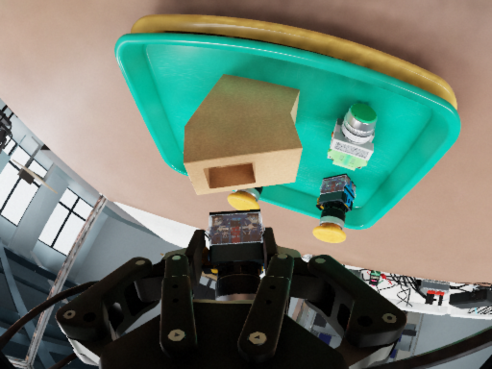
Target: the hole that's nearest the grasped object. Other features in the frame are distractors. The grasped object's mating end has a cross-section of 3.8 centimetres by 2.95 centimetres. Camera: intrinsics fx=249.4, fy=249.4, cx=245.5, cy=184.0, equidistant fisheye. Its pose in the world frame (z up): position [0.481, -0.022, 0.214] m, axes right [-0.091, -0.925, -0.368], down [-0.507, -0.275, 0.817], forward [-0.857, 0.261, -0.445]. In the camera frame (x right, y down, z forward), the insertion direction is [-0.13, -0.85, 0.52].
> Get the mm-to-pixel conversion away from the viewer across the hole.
0.7
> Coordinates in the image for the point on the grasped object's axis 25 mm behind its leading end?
[237, 253]
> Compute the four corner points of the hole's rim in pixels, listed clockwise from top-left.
[202, 168], [255, 161], [255, 182], [209, 189]
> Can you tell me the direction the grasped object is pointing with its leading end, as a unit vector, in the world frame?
[-0.15, 0.43, -0.89]
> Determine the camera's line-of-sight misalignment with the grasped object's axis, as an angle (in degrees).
59
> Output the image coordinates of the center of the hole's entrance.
[230, 176]
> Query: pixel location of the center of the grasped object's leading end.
[236, 221]
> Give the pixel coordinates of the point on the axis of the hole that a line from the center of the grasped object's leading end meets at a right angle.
[236, 220]
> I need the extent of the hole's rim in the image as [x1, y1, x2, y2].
[202, 161, 255, 189]
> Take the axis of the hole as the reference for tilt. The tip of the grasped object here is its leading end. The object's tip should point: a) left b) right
a
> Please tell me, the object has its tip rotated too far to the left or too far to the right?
Too far to the right.
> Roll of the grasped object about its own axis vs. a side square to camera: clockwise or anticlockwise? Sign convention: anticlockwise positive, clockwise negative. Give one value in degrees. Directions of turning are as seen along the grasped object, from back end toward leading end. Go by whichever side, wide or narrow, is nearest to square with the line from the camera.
3
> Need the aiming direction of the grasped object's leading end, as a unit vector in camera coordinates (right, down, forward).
[-0.06, -0.77, 0.64]
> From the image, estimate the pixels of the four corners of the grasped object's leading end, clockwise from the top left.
[209, 212], [260, 208], [260, 229], [215, 232]
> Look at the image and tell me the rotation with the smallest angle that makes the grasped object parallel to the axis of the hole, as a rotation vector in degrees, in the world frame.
[3, -8, -4]
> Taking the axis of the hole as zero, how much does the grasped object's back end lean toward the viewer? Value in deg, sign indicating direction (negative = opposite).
9
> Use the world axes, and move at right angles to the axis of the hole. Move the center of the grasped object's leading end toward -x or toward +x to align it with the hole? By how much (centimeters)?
0.15 cm +x
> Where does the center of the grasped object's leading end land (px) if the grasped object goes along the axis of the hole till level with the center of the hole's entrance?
[231, 177]
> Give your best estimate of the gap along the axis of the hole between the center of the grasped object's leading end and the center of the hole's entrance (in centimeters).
3.81
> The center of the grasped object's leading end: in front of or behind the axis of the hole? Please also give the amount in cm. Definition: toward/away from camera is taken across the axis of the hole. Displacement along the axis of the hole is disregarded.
0.15 cm behind
